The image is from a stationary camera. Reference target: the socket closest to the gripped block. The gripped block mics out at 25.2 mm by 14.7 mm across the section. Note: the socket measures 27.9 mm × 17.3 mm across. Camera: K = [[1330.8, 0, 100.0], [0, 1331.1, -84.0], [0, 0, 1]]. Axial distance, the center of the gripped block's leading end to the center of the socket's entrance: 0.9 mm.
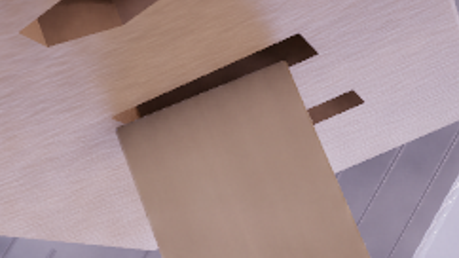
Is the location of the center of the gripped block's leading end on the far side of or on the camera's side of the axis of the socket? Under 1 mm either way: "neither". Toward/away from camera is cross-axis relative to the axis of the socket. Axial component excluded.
Far side

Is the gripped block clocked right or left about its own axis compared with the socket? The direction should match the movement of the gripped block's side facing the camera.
Right
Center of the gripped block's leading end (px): x=204, y=103
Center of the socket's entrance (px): x=217, y=84
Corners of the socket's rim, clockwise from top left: x=109, y=117, x=299, y=32, x=319, y=54, x=144, y=131
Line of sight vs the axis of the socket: 78°
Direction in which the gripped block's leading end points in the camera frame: [-0.34, -0.87, 0.36]
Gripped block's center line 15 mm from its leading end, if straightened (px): x=245, y=204
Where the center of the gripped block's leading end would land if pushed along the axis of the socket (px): x=202, y=97
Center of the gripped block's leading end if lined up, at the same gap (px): x=220, y=90
